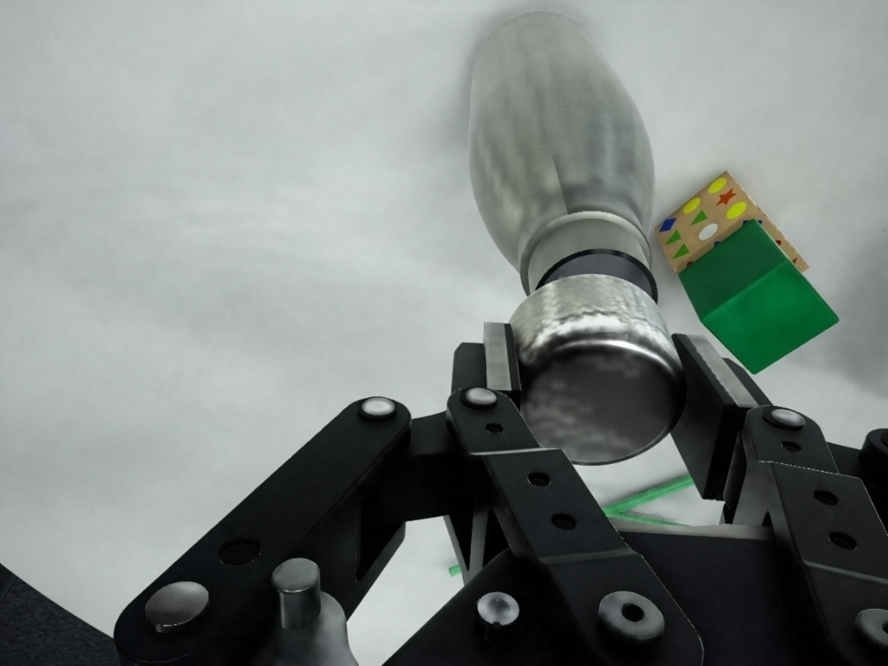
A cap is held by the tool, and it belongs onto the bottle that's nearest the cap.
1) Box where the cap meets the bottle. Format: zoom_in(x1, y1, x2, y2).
zoom_in(390, 200, 710, 520)
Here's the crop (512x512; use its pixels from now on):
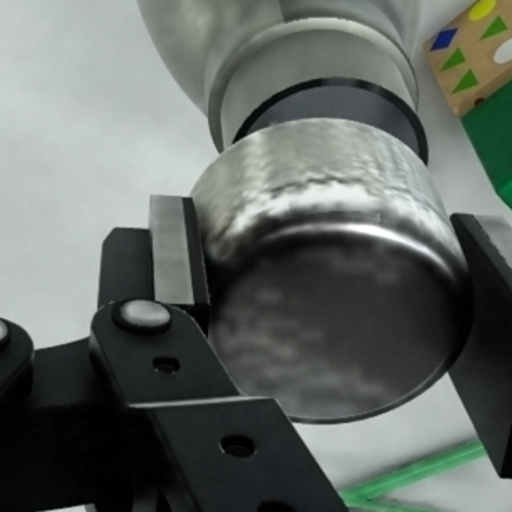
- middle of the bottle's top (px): [326, 166]
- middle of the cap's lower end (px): [307, 222]
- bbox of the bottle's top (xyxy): [228, 77, 427, 246]
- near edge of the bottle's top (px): [306, 80]
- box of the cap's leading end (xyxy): [181, 113, 436, 319]
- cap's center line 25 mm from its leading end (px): [330, 329]
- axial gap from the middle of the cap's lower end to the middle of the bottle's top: 11 mm
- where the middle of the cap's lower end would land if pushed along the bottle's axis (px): [299, 185]
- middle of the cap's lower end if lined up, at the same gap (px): [336, 203]

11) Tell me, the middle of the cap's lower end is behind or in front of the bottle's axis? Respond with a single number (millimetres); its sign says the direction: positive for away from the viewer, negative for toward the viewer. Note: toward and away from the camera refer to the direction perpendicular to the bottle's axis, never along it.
2

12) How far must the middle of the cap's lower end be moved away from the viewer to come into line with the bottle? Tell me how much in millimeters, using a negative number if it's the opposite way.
-2

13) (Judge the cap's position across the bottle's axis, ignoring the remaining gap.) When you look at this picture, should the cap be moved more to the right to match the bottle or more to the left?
right

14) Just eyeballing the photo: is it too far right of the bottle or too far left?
It's too far left.

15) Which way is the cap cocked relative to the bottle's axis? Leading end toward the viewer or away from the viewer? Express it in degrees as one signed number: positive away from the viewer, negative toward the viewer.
-1
